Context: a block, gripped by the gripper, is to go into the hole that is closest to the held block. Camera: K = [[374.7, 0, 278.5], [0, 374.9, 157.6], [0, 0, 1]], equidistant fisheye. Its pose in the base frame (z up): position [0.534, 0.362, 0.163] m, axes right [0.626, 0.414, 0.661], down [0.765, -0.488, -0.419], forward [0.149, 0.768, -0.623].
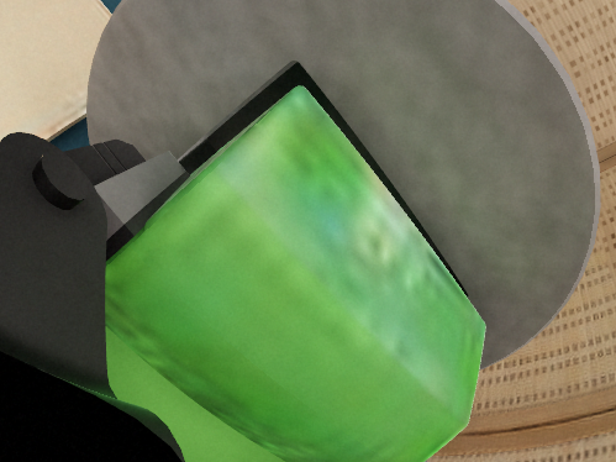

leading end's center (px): (302, 265)
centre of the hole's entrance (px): (289, 242)
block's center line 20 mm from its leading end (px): (259, 336)
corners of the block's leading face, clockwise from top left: (154, 205), (303, 80), (488, 323), (300, 351)
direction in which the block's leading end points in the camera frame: [0.45, -0.52, 0.73]
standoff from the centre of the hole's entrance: 5.0 mm
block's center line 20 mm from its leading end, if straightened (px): (262, 335)
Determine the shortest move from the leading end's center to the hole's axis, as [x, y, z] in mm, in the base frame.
[-4.0, 0.0, -3.3]
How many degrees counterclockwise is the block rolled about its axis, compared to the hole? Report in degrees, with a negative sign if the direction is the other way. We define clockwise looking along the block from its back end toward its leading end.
1
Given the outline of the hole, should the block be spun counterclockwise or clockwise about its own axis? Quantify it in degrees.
1° clockwise
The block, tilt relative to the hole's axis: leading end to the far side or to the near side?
near side
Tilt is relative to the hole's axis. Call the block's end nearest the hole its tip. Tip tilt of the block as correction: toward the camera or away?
As correction, the tip should be tilted 3° away from the camera.
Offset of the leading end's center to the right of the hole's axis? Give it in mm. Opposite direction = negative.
5.1
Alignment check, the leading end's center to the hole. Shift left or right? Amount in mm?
5.1 mm left
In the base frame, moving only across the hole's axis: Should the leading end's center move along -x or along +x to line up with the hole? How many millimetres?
4.0 mm -x
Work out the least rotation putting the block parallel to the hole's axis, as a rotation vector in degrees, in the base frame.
[-3, 0, -1]
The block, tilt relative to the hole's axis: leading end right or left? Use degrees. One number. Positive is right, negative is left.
1
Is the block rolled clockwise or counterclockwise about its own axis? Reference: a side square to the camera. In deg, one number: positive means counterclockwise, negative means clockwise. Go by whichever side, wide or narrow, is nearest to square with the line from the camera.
-28
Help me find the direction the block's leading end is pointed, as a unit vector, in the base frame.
[-0.01, 1.00, 0.06]
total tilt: 3°
